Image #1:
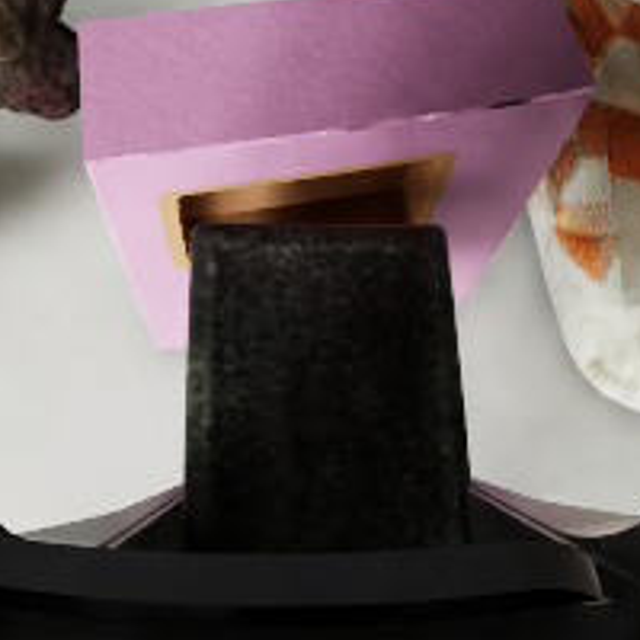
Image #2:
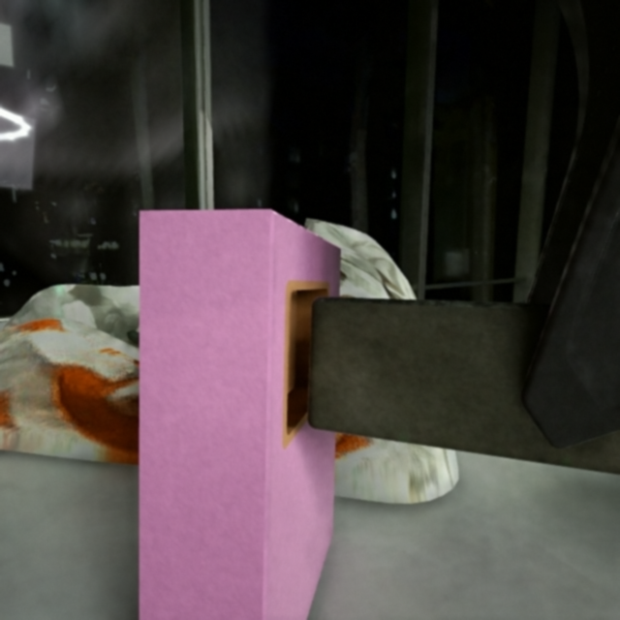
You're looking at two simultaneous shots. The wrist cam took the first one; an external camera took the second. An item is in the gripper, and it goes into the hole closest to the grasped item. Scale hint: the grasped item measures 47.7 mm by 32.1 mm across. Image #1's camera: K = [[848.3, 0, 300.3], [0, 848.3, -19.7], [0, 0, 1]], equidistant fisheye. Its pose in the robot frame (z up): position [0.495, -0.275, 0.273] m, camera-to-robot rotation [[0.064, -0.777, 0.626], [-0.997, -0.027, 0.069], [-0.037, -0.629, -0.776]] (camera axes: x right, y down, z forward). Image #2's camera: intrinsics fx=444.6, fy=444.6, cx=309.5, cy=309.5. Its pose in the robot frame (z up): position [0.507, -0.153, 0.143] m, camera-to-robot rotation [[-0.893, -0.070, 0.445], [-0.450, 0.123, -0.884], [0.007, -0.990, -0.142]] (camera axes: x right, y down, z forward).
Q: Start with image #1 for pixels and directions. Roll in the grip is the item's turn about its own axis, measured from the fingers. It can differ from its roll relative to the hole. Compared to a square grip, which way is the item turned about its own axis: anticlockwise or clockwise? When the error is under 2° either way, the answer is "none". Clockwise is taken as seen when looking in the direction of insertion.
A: Clockwise

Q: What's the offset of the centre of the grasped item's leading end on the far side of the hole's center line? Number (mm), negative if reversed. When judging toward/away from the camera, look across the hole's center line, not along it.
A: 0.7

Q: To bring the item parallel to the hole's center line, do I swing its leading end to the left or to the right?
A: Left

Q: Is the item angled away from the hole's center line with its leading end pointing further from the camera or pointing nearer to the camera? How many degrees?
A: 1.5° further

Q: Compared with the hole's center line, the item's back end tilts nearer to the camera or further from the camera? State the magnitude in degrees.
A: 1.5° nearer

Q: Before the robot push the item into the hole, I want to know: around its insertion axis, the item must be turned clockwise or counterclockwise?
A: Counterclockwise
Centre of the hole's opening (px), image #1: [306, 216]
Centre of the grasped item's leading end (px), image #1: [313, 252]
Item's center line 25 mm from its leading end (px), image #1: [317, 372]
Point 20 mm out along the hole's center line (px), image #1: [325, 307]
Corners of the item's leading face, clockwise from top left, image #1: [192, 217], [447, 220], [413, 278], [196, 276]
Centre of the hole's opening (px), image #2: [310, 349]
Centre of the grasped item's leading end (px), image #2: [337, 353]
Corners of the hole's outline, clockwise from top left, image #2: [289, 290], [328, 288], [325, 389], [286, 438]
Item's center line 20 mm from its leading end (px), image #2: [407, 359]
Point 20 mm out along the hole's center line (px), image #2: [380, 353]
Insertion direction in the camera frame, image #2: [-0.98, -0.04, 0.21]
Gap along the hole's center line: 7.8 mm
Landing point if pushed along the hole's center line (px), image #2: [310, 352]
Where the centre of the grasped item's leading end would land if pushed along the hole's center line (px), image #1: [306, 217]
